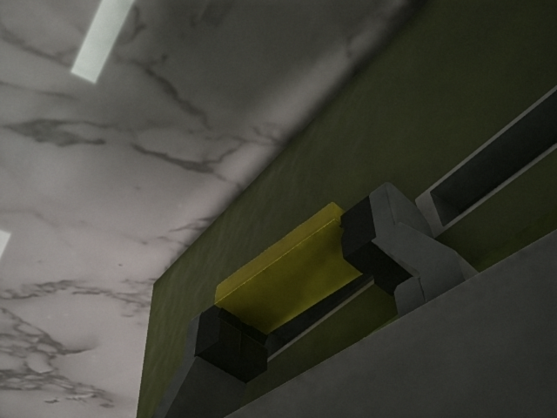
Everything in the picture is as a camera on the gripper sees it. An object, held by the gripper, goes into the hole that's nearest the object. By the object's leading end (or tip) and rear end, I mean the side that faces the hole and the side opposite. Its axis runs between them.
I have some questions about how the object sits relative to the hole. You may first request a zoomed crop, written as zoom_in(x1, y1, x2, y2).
zoom_in(140, 108, 450, 418)
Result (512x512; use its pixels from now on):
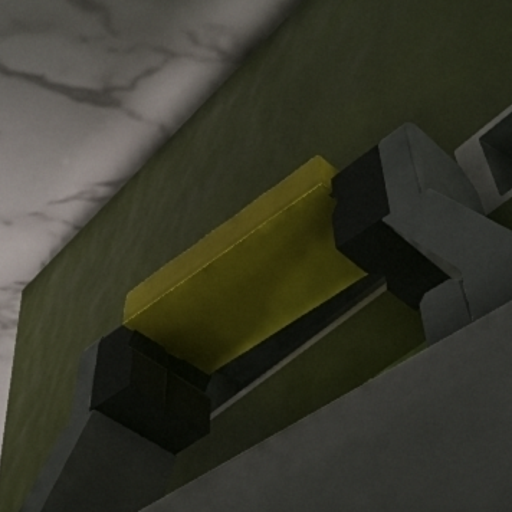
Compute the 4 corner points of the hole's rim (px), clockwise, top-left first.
[196, 364], [373, 222], [386, 282], [198, 422]
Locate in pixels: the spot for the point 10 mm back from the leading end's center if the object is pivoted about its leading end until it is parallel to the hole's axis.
[251, 280]
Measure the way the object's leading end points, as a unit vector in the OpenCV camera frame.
[0.70, 0.54, 0.46]
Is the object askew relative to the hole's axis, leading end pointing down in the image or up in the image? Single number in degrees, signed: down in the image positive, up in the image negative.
8
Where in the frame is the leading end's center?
[298, 302]
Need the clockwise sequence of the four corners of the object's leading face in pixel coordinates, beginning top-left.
[206, 345], [398, 220], [405, 251], [206, 377]
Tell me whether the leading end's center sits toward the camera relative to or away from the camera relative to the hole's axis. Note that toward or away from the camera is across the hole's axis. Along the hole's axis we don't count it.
toward
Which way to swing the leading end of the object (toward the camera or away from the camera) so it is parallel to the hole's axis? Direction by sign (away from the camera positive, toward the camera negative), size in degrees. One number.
-1
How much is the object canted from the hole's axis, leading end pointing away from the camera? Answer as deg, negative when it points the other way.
1
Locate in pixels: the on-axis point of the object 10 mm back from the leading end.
[256, 272]
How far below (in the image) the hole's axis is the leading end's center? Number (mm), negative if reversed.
-5
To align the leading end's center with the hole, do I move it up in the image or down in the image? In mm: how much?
5 mm down
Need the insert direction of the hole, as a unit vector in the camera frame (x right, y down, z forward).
[0.78, 0.42, 0.46]
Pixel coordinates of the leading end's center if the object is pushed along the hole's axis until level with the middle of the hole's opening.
[325, 315]
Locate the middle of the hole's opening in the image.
[281, 327]
